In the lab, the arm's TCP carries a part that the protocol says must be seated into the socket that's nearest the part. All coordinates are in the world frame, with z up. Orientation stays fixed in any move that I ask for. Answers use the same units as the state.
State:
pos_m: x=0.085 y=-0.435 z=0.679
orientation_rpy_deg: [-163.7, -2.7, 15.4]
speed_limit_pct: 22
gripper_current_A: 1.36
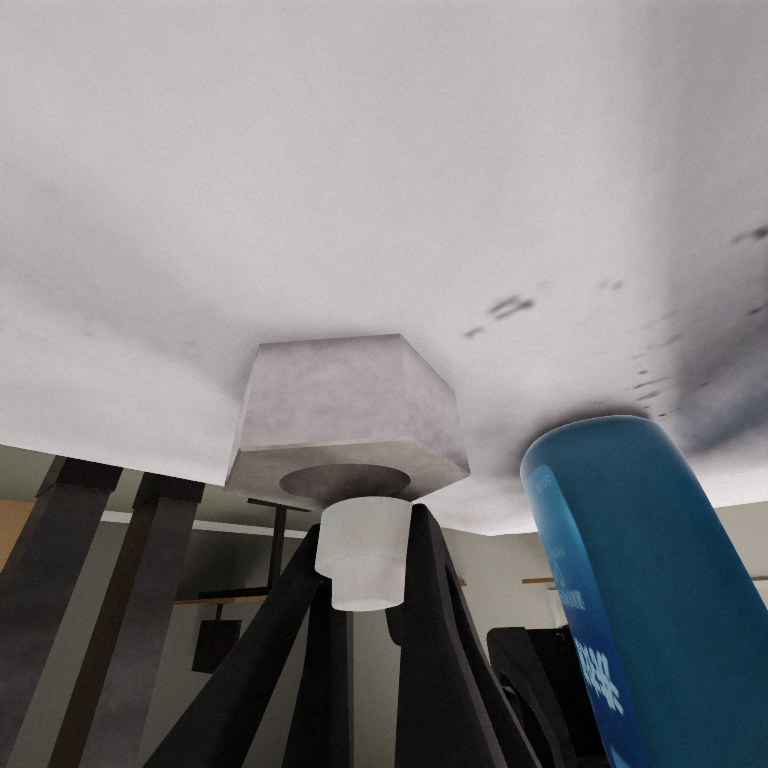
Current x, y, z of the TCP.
x=0.085 y=-0.435 z=0.679

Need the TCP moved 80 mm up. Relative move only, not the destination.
x=0.000 y=0.000 z=0.080
